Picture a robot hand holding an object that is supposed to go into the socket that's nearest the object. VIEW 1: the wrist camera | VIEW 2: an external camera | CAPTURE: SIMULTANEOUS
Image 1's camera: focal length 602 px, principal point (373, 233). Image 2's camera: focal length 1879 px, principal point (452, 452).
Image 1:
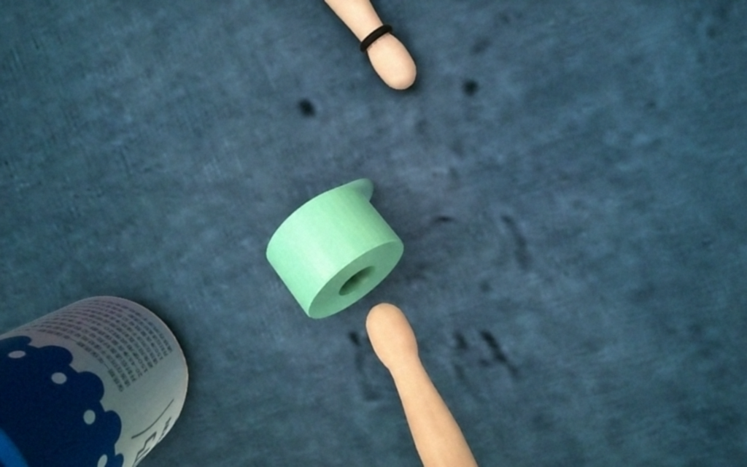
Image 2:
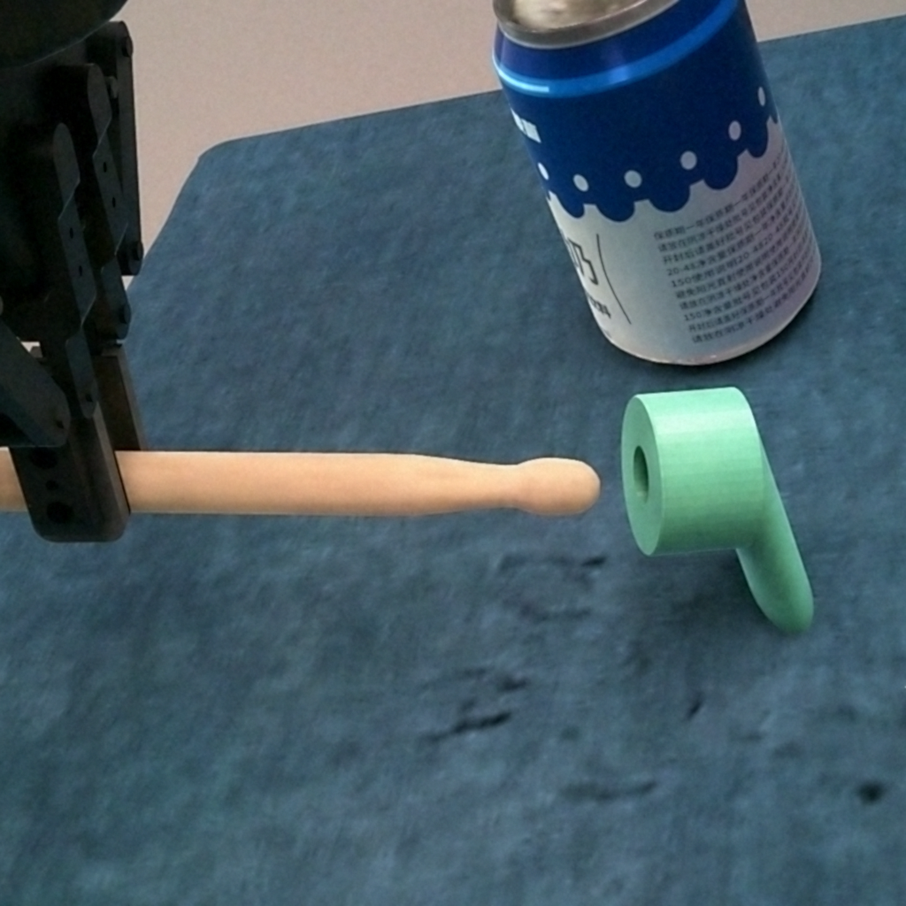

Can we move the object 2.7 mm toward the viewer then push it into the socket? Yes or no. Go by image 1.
No. Tilt the object's back end 13.3° to the right and 9.1° toward the viewer, pivoting on its leading end. Then make that move, and slide it straight in.
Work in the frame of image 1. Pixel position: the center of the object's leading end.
(377, 305)
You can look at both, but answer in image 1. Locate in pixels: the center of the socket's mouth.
(357, 280)
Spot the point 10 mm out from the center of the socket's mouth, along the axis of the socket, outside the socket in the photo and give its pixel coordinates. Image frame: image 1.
(376, 305)
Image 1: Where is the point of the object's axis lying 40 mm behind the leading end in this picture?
(433, 427)
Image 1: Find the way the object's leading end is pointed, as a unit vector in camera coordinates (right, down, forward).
[-0.41, -0.89, 0.20]
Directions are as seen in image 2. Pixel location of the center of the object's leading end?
(599, 487)
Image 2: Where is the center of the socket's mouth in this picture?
(640, 475)
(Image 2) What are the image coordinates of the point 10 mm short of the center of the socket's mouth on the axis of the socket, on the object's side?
(598, 479)
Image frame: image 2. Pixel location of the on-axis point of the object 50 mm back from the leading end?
(384, 484)
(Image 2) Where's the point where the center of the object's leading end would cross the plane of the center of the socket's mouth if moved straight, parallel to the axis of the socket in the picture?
(639, 484)
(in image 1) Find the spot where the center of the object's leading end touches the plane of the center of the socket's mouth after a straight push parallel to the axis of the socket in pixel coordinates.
(359, 282)
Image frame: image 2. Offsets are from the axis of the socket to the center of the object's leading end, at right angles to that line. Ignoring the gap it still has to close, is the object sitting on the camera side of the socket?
No
